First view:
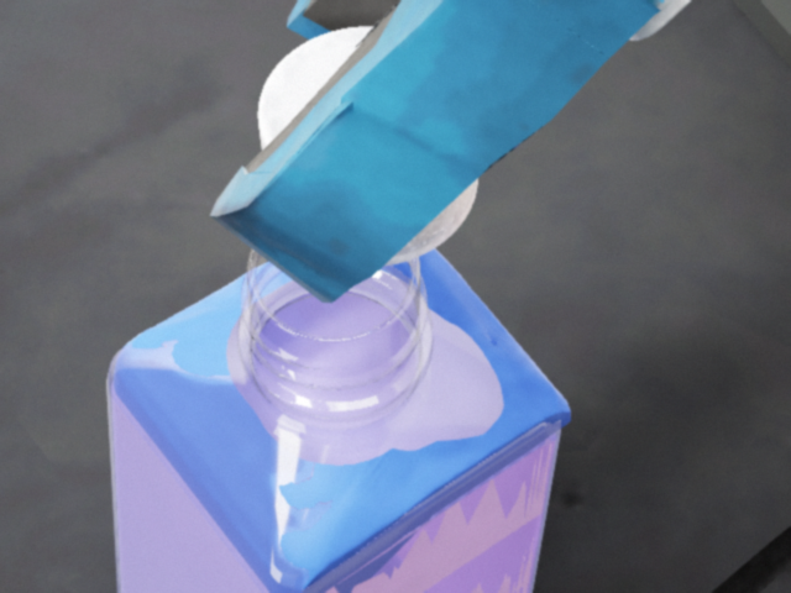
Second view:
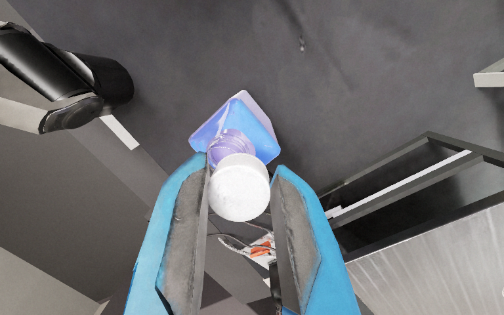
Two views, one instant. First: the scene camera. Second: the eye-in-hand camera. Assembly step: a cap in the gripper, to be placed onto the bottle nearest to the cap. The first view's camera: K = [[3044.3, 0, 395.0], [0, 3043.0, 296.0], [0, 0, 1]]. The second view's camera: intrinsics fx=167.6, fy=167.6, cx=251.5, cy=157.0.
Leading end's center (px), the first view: (371, 181)
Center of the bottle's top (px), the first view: (333, 266)
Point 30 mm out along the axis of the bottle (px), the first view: (339, 174)
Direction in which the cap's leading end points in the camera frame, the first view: [0.07, 0.57, 0.82]
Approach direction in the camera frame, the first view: [-0.05, 0.56, 0.83]
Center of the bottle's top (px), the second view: (223, 166)
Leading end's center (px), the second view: (241, 179)
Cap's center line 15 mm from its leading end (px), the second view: (239, 189)
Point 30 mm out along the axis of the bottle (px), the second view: (214, 189)
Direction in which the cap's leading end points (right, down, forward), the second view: [0.02, -0.31, 0.95]
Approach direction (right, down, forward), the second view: [0.03, -0.42, 0.91]
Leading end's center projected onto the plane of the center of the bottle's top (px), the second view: (242, 173)
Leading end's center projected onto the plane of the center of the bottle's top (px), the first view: (369, 208)
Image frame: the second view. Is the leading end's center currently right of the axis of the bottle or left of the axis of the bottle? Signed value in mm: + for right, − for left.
16
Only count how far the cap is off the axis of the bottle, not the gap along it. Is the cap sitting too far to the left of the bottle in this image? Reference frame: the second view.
No
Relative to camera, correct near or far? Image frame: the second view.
Near
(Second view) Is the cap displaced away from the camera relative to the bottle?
Yes
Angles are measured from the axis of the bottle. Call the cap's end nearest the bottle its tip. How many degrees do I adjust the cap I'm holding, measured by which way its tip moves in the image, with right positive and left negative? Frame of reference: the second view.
-2°
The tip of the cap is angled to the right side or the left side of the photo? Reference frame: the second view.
It is angled to the right side.
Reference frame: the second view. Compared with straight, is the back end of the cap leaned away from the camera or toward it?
Toward the camera
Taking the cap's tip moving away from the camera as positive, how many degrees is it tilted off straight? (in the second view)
7°
